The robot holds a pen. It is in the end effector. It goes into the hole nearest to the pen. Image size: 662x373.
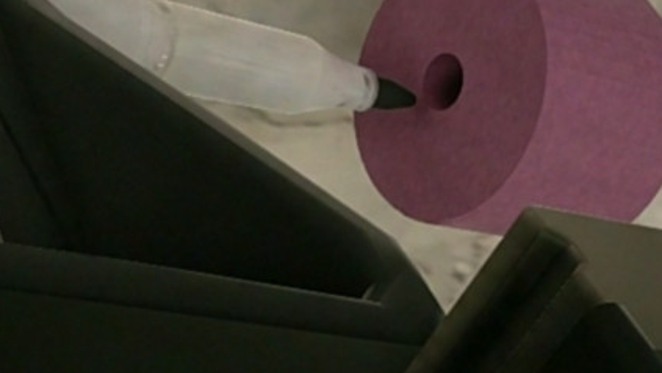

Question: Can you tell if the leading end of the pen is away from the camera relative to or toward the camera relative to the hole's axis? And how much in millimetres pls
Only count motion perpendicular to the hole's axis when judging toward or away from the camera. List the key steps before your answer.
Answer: Leading end at (414, 100), hole at (442, 81)
Gap along the axis ≈ 0.5 mm
Pushed straight in, it lands at (417, 101)
Its miss has a component of 20.1 px away from the camera
Scale that way ≈ 6.32 px/mm
Offset = 20.1 / 6.32 = 3.2 mm
Final answer: away, 3.2 mm
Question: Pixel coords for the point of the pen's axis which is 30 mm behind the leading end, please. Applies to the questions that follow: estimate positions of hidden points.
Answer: (181, 49)
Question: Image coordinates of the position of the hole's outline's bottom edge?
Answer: (436, 110)
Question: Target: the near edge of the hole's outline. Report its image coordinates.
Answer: (462, 86)
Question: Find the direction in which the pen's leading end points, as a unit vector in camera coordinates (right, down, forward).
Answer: [0.84, 0.20, 0.50]
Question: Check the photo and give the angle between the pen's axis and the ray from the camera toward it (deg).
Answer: 49°
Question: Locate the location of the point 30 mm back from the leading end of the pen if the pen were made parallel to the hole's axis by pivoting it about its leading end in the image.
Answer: (181, 49)
